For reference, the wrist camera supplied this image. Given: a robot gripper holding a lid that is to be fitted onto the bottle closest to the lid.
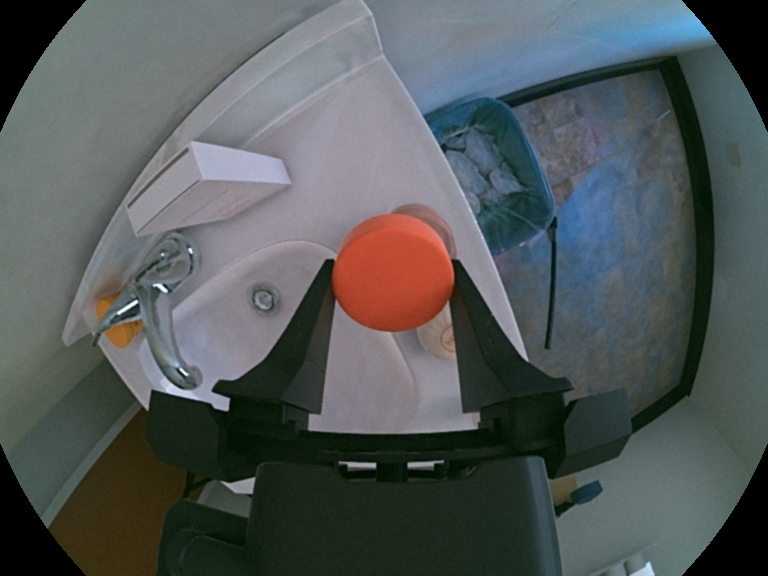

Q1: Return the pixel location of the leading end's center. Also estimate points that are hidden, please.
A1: (392, 267)
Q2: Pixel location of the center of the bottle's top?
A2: (416, 255)
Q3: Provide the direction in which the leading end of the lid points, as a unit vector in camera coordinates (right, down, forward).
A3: [0.00, -0.53, 0.84]
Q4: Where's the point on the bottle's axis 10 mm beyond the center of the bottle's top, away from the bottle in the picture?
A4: (416, 260)
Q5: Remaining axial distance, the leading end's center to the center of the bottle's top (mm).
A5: 28 mm
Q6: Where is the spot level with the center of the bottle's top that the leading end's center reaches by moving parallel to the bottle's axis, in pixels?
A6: (395, 252)
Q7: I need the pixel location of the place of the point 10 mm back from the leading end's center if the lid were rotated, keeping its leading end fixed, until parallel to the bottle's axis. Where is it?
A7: (391, 274)
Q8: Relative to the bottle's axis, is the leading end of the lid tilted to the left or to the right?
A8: Left
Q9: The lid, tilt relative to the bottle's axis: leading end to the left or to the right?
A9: Left
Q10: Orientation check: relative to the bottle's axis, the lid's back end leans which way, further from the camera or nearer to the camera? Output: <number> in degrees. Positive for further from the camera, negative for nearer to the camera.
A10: +10.0
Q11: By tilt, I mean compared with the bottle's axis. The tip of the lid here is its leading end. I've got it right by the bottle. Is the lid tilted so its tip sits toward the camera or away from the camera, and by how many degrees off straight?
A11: Tip toward the camera, 10.0°
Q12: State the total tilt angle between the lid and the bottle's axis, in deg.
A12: 11.1
